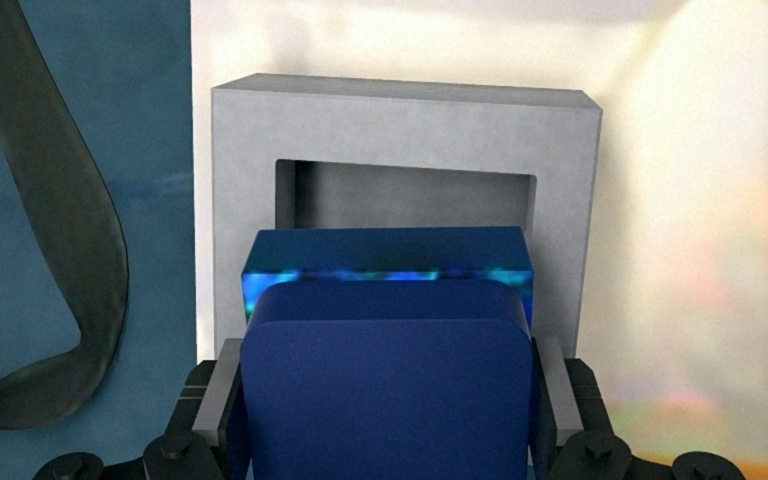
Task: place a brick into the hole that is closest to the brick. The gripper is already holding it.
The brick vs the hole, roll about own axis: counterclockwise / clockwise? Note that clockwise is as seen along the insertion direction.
Counterclockwise

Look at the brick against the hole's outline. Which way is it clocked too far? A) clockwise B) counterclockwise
B

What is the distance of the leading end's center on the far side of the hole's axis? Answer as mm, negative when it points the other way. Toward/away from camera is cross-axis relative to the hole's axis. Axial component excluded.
10.3

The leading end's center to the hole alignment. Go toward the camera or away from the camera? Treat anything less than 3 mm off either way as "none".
Toward

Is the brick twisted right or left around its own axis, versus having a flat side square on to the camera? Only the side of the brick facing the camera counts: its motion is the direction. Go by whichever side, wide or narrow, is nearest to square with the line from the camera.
Left

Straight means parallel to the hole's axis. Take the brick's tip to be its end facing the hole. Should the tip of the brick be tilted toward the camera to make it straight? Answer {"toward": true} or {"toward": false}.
{"toward": false}

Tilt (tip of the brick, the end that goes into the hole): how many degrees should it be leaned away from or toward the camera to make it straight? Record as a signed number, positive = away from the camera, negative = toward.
8°

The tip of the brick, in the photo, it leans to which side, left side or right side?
left

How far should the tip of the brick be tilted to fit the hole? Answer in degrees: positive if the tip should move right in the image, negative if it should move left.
+7°

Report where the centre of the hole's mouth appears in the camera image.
(398, 290)

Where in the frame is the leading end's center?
(392, 339)

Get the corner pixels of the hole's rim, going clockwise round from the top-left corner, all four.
(275, 158), (537, 174), (515, 416), (273, 395)

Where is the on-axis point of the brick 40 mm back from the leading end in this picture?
(388, 439)

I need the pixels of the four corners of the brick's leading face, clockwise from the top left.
(257, 228), (522, 224), (513, 439), (278, 440)

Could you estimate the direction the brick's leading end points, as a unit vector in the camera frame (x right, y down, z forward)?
[0.03, -0.42, 0.91]

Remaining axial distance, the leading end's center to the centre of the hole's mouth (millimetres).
7.8 mm

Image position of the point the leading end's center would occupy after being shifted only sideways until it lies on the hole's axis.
(395, 301)

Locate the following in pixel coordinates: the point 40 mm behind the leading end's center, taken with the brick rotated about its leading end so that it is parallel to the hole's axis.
(373, 412)
